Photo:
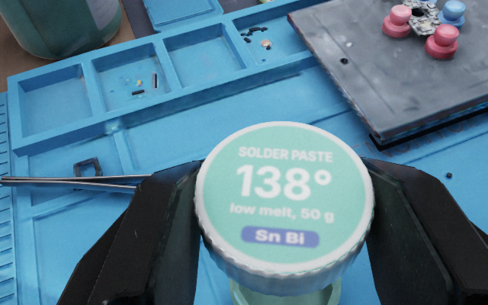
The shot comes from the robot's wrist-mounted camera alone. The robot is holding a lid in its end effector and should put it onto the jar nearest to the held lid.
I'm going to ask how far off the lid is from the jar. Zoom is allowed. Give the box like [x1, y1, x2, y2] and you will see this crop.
[140, 65, 380, 305]
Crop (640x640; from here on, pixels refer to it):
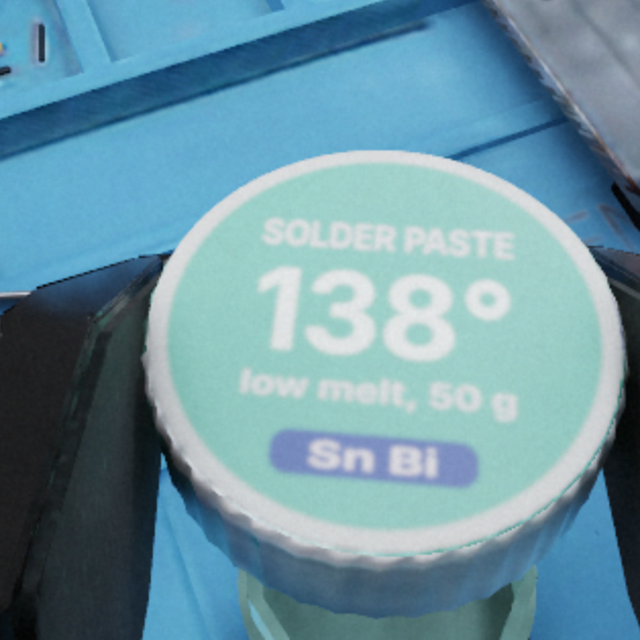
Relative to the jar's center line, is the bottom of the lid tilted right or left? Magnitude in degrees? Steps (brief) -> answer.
Bottom at (377, 400)
10 mm back along its center line: (381, 339)
If it were straight, that would be at (380, 343)
The difference has a component of 0.4 px left
At about 12.66 px/mm, that's 0.4 / 12.66 = 0.0 mm
Its top leans asin(0.0 / 10) = 0° that way
=> 0°
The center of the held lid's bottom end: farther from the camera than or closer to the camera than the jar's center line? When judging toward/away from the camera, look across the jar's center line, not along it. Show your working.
Bottom at (377, 400), jar at (388, 548)
Gap along the axis ≈ 32.5 mm
Pushed straight on, it lands at (369, 532)
Its miss has a component of 14.2 px farther from the camera
Scale that way ≈ 8.79 px/mm
Offset = 14.2 / 8.79 = 1.6 mm
=> Farther
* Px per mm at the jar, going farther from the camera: 8.9
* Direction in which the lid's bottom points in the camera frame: [0.04, 0.61, 0.79]
